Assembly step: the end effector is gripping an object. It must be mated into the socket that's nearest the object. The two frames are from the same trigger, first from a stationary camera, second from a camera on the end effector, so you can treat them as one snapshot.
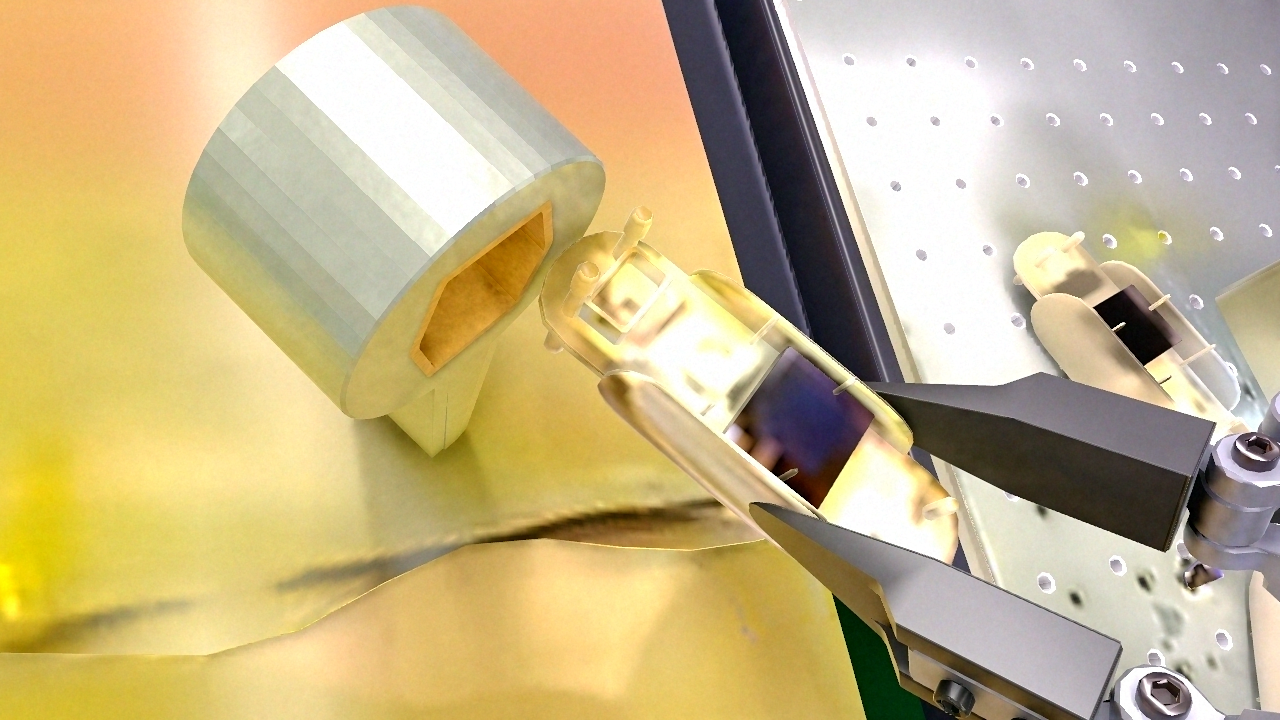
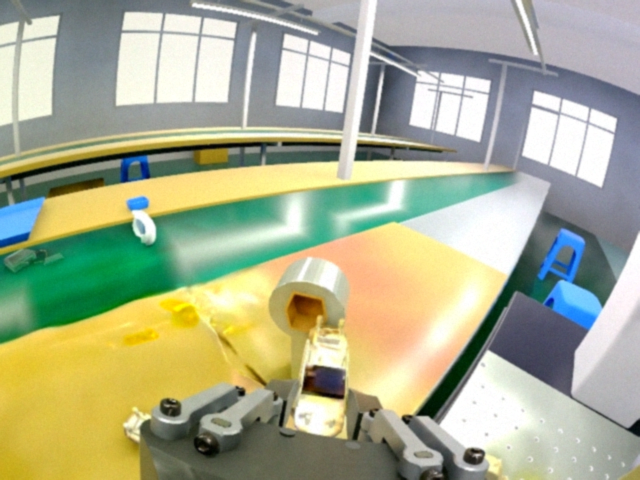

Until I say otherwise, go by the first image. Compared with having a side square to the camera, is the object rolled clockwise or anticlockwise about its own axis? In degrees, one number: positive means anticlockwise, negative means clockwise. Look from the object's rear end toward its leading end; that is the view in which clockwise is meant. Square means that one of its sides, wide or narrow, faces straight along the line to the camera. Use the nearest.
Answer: -30

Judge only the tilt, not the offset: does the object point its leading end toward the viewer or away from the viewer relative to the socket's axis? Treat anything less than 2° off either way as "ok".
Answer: toward

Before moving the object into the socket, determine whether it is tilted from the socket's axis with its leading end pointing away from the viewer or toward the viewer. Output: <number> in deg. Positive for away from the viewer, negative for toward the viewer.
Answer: -4

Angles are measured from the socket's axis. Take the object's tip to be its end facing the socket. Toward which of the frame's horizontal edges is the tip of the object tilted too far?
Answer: Toward the bottom edge

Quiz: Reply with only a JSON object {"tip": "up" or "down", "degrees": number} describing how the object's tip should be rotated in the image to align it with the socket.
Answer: {"tip": "up", "degrees": 5}

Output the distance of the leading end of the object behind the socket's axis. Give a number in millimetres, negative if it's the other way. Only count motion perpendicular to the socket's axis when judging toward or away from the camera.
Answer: 13.8

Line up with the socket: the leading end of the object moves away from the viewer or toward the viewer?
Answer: toward
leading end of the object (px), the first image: [559, 254]
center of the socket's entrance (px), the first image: [484, 295]
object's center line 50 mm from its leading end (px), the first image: [765, 423]
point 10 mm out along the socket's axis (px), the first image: [526, 335]
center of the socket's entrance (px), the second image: [305, 314]
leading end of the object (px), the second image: [329, 326]
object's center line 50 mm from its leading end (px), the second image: [323, 378]
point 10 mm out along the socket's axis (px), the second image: [302, 322]
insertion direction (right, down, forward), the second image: [0.19, -0.40, 0.90]
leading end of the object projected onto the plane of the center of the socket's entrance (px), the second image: [329, 325]
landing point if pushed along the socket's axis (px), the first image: [555, 251]

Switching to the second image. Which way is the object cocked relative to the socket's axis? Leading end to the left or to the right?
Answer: left
